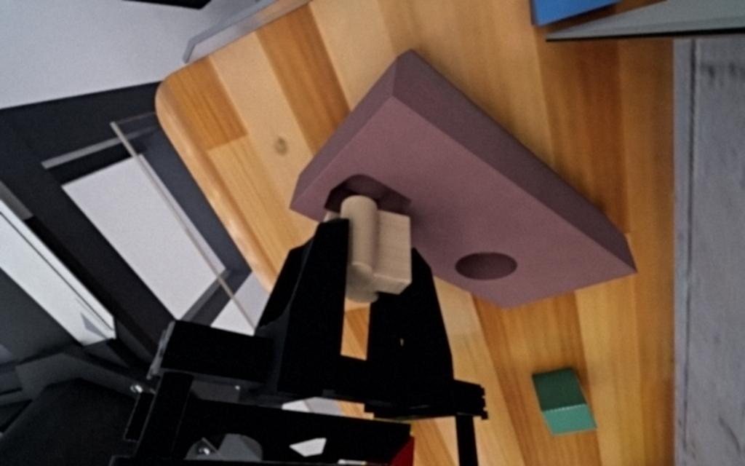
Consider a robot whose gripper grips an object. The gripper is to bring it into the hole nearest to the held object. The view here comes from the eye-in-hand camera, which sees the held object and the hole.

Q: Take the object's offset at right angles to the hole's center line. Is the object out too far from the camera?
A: No
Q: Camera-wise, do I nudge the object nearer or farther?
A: farther
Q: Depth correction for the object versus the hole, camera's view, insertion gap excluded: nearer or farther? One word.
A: farther
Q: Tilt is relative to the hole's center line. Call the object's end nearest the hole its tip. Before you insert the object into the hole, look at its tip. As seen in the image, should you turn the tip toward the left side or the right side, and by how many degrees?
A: The right side, 4 degrees
